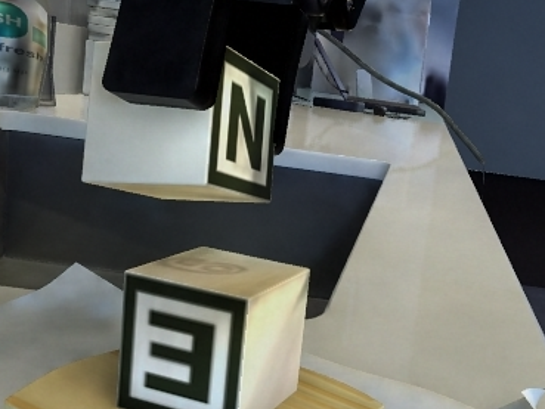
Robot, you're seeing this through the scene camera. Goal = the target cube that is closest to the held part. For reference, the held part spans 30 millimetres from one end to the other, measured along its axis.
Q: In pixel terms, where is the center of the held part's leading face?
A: [182, 193]
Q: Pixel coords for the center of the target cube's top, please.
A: [223, 268]
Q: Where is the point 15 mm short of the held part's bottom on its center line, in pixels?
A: [187, 128]
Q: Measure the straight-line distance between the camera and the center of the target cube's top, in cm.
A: 17.0 cm
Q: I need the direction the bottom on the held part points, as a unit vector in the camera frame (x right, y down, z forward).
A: [-0.06, 1.00, -0.08]
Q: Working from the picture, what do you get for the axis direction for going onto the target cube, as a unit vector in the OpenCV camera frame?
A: [-0.14, 0.97, 0.18]
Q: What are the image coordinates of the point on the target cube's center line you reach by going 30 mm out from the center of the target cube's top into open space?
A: [234, 133]
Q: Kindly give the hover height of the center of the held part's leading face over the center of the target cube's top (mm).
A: 14 mm
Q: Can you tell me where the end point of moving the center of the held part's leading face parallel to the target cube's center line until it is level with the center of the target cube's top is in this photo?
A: [177, 253]
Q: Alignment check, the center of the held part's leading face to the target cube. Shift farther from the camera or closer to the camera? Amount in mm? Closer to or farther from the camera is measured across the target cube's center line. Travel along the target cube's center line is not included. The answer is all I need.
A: closer, 11 mm
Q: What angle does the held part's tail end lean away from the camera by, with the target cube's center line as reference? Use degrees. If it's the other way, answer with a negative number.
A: +16
